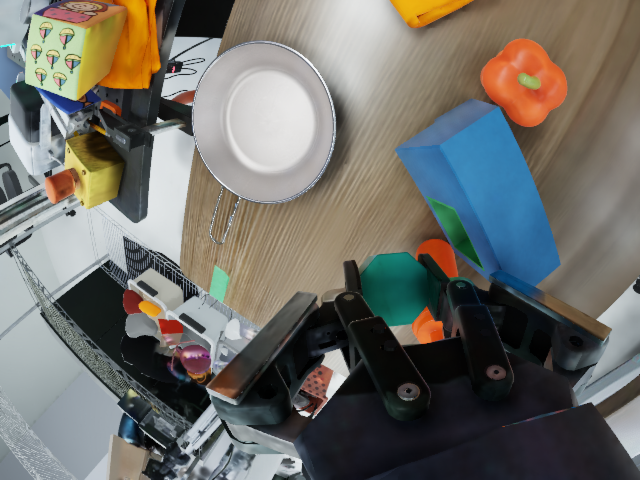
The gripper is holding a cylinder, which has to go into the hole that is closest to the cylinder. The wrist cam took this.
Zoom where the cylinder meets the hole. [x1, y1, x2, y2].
[290, 150, 510, 370]
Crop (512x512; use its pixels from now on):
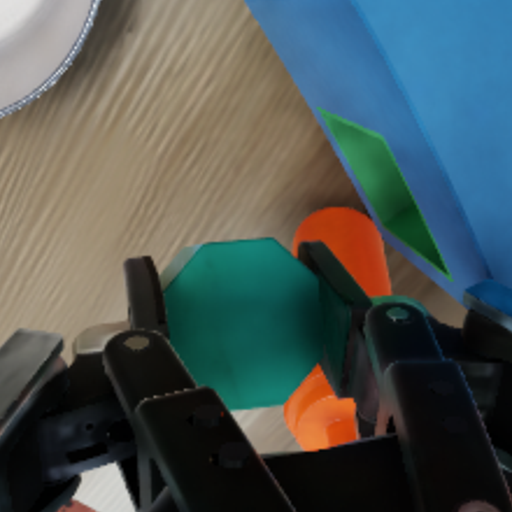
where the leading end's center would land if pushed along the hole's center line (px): [385, 187]
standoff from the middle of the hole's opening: 33 mm
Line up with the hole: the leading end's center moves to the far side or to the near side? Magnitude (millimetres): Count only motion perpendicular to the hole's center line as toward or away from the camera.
Unclear from this view: somewhere between 1 mm to the near side and 11 mm to the far side. I'd look again from closer, or from another side.
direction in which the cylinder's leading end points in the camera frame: [0.65, -0.76, 0.03]
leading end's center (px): [277, 260]
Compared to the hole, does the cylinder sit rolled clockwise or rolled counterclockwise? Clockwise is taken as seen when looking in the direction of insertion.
counterclockwise
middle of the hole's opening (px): [383, 189]
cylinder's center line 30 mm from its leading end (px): [198, 354]
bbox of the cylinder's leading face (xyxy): [234, 232, 329, 286]
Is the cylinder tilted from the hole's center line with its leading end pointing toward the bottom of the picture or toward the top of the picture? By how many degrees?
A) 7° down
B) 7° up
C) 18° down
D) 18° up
D
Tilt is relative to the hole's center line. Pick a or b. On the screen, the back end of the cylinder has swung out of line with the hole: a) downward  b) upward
a
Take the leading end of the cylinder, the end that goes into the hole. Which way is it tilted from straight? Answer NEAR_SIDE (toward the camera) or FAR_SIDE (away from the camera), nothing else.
FAR_SIDE
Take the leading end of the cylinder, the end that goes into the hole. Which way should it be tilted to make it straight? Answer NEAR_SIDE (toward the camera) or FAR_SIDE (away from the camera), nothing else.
NEAR_SIDE
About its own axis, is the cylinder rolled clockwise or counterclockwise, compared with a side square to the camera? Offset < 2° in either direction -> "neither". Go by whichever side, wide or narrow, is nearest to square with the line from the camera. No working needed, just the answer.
clockwise
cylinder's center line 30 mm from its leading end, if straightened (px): [175, 325]
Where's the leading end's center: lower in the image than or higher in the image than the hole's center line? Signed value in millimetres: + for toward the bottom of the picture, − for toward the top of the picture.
0
